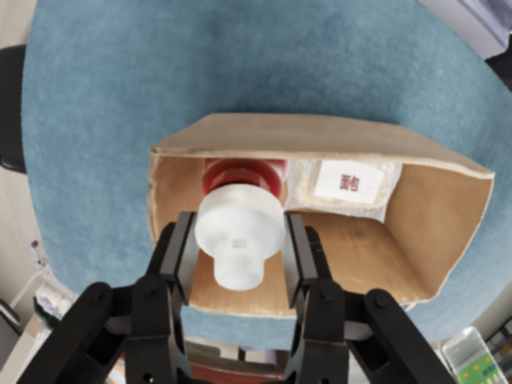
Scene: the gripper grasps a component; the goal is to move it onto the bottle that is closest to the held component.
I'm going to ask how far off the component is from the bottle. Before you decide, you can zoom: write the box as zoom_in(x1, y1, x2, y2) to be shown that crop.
zoom_in(130, 130, 320, 320)
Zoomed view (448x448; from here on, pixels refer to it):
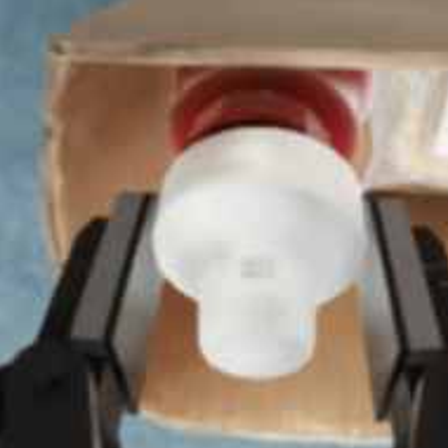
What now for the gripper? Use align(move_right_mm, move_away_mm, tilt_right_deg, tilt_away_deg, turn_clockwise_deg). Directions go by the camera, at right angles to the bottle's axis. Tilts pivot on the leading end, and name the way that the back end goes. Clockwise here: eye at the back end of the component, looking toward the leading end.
align(-2.1, 0.1, -4, -13, 0)
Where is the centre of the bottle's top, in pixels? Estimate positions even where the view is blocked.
[254, 187]
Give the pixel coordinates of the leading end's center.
[261, 203]
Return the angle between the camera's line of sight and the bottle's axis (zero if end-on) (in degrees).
31°
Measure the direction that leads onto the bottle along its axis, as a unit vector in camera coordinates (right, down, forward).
[0.02, -0.45, 0.89]
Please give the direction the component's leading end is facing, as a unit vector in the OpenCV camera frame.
[-0.02, -0.65, 0.76]
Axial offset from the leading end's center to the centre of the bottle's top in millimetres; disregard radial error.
6.3 mm
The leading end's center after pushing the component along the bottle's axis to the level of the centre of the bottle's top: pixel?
[263, 188]
